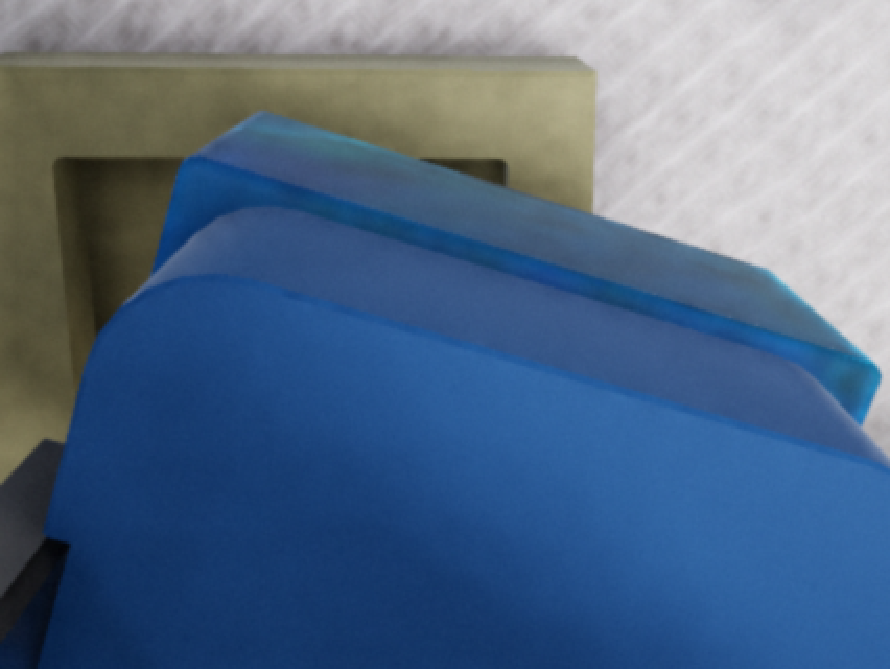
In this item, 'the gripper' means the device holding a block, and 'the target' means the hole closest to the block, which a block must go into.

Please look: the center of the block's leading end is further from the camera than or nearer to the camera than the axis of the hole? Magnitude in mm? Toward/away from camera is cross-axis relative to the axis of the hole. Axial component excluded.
nearer, 8.9 mm
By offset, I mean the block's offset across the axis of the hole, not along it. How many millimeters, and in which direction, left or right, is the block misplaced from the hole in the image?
21.9 mm, right
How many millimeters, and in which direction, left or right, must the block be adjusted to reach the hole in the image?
21.9 mm, left
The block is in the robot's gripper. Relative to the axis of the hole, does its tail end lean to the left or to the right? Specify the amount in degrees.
right, 0.2°
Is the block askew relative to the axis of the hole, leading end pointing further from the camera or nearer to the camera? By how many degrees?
further, 0.8°
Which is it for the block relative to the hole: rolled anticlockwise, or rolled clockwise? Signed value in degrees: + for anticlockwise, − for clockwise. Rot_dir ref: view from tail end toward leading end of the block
-17.6
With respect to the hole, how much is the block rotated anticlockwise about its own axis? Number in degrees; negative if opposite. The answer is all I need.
-17.6
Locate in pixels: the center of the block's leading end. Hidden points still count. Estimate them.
[443, 439]
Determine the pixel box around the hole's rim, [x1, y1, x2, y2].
[51, 156, 508, 567]
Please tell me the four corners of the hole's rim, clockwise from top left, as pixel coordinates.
[51, 156], [508, 158], [505, 559], [91, 567]
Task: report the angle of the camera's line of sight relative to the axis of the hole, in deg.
21.6°
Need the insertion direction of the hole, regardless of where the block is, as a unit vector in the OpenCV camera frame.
[-0.07, -0.26, 0.96]
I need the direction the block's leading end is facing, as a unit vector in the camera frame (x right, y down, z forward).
[-0.07, -0.24, 0.97]
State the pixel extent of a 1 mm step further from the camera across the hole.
6.2
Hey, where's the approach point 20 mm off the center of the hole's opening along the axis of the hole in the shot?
[271, 421]
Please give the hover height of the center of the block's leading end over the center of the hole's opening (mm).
35.1 mm
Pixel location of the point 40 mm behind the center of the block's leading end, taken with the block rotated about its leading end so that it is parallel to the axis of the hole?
[438, 624]
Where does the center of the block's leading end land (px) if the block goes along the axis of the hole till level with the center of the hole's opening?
[446, 347]
